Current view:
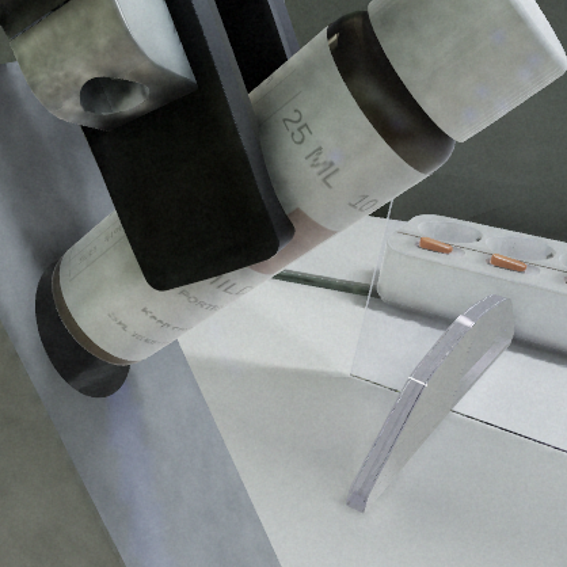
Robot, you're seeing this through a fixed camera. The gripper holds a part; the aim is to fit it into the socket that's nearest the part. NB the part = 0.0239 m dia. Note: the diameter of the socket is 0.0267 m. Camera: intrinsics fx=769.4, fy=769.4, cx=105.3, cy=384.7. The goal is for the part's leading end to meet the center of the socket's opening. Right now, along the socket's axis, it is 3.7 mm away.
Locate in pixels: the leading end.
[99, 310]

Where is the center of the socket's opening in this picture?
[86, 327]

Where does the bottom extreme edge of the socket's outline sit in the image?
[111, 394]

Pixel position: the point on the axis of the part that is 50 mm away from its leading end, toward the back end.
[326, 140]

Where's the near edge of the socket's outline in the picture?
[42, 344]

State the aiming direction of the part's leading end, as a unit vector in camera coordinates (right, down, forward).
[-0.64, 0.42, 0.64]

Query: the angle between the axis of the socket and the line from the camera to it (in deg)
53°

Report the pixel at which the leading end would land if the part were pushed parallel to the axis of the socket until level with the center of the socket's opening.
[83, 316]

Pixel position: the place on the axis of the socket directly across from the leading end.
[101, 321]

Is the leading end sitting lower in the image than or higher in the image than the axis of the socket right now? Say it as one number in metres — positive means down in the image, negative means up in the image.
-0.0020

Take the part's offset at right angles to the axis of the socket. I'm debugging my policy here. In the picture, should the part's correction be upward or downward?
Downward

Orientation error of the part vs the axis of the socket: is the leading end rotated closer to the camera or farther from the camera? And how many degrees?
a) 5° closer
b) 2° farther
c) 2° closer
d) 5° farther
b

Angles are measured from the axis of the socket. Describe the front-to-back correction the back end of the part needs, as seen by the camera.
Leaning away from the camera

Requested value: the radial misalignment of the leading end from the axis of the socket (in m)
0.0021 m
